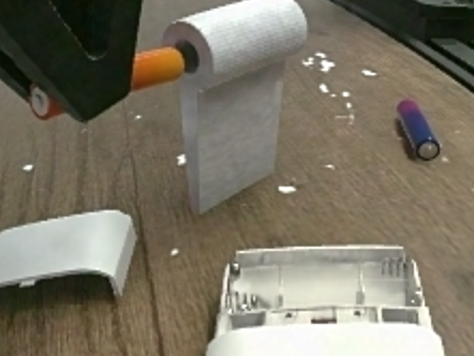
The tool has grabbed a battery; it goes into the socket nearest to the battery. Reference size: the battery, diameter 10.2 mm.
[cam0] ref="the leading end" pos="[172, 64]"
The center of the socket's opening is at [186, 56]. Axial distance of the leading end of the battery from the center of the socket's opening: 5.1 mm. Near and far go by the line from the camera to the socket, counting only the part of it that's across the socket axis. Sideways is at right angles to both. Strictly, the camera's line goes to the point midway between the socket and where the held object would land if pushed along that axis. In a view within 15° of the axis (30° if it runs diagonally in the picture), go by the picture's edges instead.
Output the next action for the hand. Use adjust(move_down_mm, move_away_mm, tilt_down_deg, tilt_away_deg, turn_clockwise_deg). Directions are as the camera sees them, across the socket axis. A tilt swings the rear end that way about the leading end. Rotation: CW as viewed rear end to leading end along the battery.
adjust(-0.6, -0.3, 7, 10, 0)

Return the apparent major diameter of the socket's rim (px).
35 px

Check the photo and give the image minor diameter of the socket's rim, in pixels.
23 px

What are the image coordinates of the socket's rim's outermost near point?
[197, 52]

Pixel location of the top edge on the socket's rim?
[179, 40]

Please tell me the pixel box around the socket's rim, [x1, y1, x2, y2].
[173, 39, 199, 73]

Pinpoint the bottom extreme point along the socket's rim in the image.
[192, 73]

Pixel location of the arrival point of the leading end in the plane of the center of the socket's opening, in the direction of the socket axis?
[186, 58]

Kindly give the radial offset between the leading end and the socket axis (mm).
0.6 mm
